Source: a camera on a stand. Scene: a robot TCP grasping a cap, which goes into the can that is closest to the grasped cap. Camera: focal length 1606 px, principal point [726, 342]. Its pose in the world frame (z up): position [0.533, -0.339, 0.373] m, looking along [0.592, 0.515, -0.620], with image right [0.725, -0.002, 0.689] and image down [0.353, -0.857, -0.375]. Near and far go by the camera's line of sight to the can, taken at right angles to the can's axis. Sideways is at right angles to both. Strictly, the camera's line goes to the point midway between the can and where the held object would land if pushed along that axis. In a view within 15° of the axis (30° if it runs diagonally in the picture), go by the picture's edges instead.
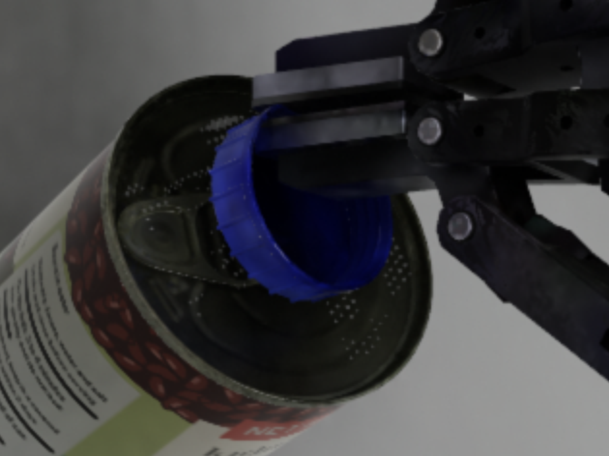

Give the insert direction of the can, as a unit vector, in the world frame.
[0.00, 0.00, -1.00]
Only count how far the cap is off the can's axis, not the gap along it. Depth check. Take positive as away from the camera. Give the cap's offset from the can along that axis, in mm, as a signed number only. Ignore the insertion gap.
-1.3
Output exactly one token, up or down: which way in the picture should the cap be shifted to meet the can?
down
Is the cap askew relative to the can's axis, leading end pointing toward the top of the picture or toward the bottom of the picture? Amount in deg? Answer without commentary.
13.3° up
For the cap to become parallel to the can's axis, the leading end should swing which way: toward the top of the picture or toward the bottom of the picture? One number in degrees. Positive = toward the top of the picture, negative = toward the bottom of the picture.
-13.3
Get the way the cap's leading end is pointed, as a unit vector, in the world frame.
[-0.24, 0.04, -0.97]
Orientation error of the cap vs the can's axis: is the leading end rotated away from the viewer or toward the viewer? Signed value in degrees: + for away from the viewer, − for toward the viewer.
-5.6
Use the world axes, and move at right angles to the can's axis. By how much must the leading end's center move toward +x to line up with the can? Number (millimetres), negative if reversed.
3.8
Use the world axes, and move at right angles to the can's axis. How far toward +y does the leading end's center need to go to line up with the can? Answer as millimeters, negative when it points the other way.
-0.9
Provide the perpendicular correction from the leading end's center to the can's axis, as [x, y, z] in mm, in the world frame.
[3.8, -0.9, 0.0]
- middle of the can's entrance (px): [282, 235]
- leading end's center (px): [282, 211]
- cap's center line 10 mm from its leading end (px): [318, 197]
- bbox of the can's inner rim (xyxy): [112, 79, 428, 399]
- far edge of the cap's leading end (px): [330, 170]
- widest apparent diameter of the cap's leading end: 193 px
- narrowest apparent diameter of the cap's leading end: 130 px
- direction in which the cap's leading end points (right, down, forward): [-0.84, 0.24, 0.48]
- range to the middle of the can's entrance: 34.7 cm
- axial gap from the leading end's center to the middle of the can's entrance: 6.4 mm
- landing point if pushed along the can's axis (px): [266, 224]
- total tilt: 14.4°
